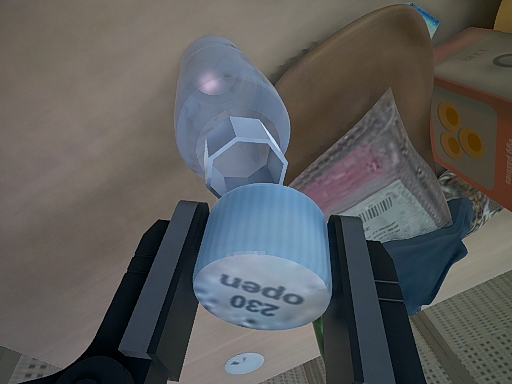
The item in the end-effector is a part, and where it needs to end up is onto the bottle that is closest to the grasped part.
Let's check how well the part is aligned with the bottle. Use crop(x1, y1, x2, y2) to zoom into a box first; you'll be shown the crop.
crop(120, 50, 370, 300)
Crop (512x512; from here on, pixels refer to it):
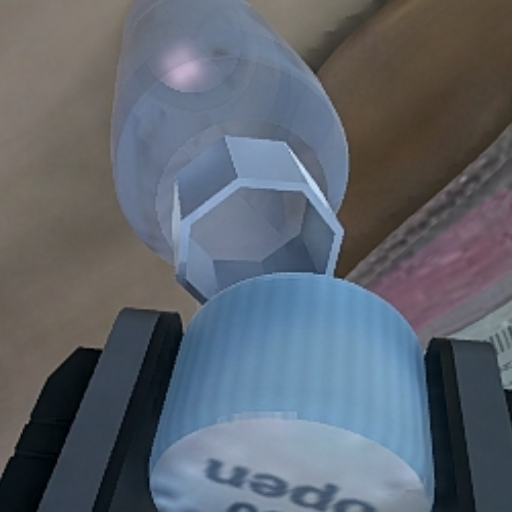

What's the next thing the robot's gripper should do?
Swing the part's tail end 17.1° to the right, pivoting on its leading end. Shift the part 6.4 mm nearer to the camera. Then guide it straight on.
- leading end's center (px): [300, 364]
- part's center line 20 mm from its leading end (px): [288, 489]
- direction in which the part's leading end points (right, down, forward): [0.10, -0.62, 0.78]
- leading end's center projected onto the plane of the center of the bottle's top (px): [274, 285]
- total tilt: 17.1°
